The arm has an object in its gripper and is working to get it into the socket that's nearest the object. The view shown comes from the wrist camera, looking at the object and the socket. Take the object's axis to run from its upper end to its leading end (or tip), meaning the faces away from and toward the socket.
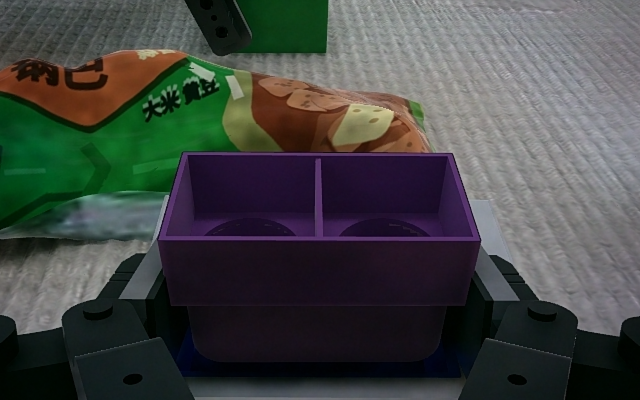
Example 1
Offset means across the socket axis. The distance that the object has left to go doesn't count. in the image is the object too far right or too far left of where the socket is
too far right
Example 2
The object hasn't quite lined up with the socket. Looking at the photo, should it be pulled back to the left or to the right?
It should be pulled back to the left.
